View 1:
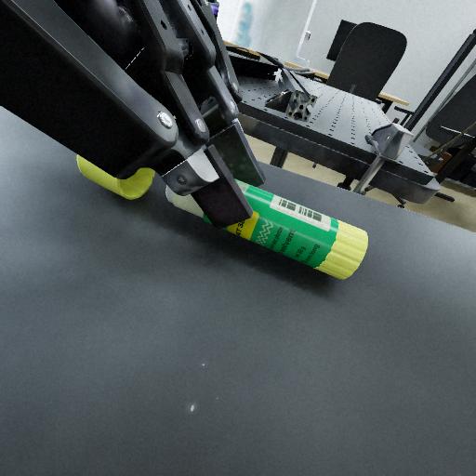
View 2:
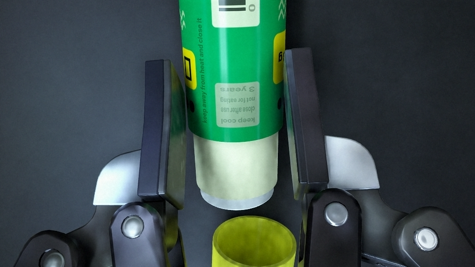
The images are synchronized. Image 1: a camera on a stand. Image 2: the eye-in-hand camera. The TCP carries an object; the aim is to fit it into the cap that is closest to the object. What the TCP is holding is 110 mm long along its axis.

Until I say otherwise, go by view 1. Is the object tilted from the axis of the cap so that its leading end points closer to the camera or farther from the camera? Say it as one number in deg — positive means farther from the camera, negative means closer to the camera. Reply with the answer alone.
-3

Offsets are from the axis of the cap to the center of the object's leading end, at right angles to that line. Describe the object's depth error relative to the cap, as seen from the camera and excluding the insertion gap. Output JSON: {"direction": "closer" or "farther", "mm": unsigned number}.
{"direction": "farther", "mm": 5}

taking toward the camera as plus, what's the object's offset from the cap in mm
-5 mm

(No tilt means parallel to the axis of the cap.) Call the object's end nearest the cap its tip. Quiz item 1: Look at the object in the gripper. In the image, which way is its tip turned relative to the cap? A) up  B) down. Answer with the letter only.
B

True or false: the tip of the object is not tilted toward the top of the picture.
True
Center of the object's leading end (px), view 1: [177, 182]
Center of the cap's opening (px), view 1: [138, 176]
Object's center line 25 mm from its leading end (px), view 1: [214, 198]
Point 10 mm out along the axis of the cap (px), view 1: [152, 182]
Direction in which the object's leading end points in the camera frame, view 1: [-0.92, -0.39, 0.08]
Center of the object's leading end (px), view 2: [237, 190]
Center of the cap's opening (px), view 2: [254, 239]
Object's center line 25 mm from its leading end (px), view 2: [235, 122]
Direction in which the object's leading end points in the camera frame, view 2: [0.02, 0.91, 0.41]
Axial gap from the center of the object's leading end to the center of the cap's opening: 0.022 m
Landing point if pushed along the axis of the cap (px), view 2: [233, 242]
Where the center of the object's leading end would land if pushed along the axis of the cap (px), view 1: [147, 168]
